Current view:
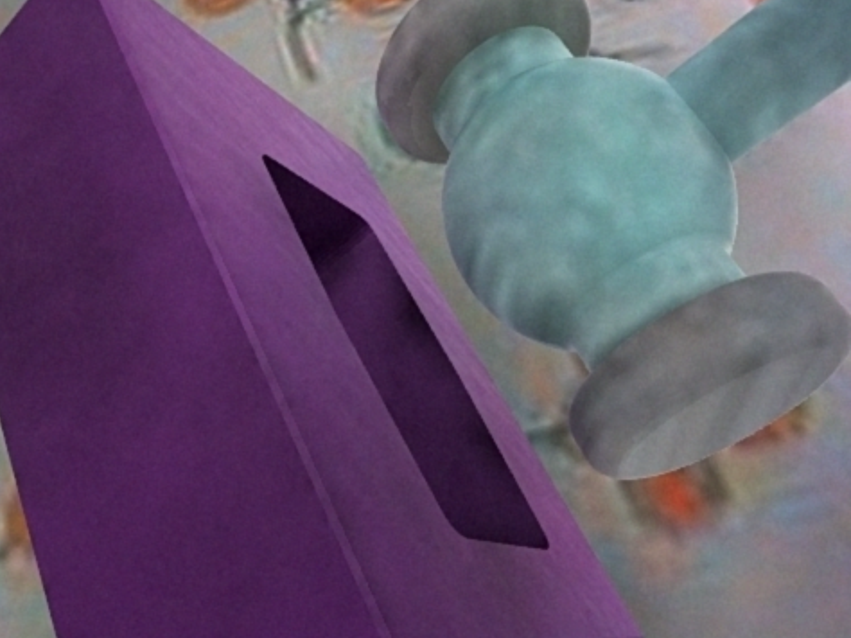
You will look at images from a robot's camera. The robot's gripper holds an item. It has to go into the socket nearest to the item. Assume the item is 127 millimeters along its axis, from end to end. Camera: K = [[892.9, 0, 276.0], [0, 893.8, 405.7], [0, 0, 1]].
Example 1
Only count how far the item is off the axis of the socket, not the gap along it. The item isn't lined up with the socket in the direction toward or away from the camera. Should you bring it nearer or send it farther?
Farther
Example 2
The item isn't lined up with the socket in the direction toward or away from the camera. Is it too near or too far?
Too near
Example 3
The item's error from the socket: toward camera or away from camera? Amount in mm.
Toward camera, 4.3 mm.
